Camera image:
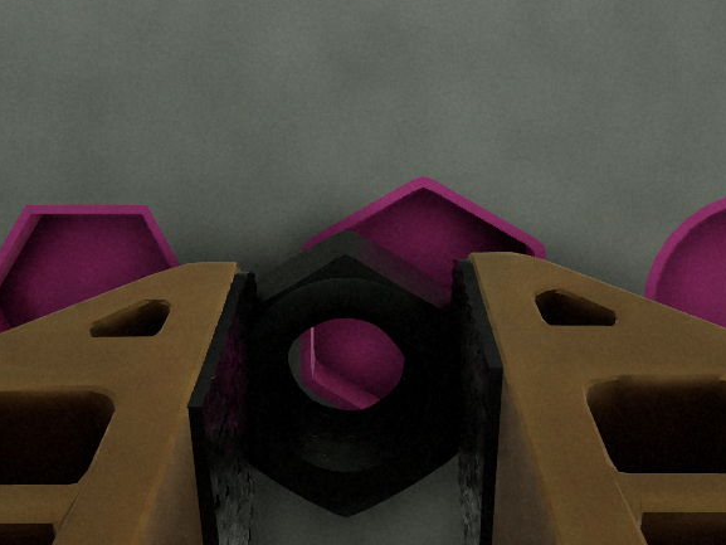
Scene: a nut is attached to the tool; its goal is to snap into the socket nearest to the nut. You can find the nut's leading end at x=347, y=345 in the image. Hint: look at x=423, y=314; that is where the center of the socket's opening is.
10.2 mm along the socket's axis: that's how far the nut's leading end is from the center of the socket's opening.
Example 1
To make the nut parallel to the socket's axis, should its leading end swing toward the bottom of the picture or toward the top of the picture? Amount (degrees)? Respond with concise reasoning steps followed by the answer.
Leading end at x=347, y=345
10 mm back along its center line: x=345, y=387
If it were straight, that would be at x=345, y=381
The difference has a component of 6.3 px toward the bottom of the picture
At about 13.57 px/mm, that's 6.3 / 13.57 = 0.5 mm
Its rear end leans asin(0.5 / 10) = 3° that way, so its leading end points toward the top of the picture
=> down, 3 deg

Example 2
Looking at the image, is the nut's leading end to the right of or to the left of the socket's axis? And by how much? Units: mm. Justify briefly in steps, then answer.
Leading end at x=347, y=345, socket at x=423, y=314
Gap along the axis ≈ 10.2 mm
Pushed straight in, it lands at x=348, y=315
Its miss has a component of 75.5 px to the left
Scale that way ≈ 10.76 px/mm
Offset = 75.5 / 10.76 = 7.0 mm
=> left, 7.0 mm

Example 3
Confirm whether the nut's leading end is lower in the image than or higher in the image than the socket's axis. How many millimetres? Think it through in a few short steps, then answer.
Leading end at x=347, y=345, socket at x=423, y=314
Gap along the axis ≈ 10.2 mm
Pushed straight in, it lands at x=348, y=315
Its miss has a component of 1.6 px toward the bottom of the picture
Scale that way ≈ 10.99 px/mm
Offset = 1.6 / 10.99 = 0.1 mm
=> lower, 0.1 mm

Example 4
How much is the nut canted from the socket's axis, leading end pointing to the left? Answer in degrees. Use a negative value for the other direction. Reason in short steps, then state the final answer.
Leading end at x=347, y=345
10 mm back along its center line: x=345, y=387
If it were straight, that would be at x=345, y=381
The difference has a component of 0.1 px to the right
At about 13.22 px/mm, that's 0.1 / 13.22 = 0.0 mm
Its rear end leans asin(0.0 / 10) = 0° that way
=> 0

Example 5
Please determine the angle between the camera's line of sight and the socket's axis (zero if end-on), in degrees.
14 deg
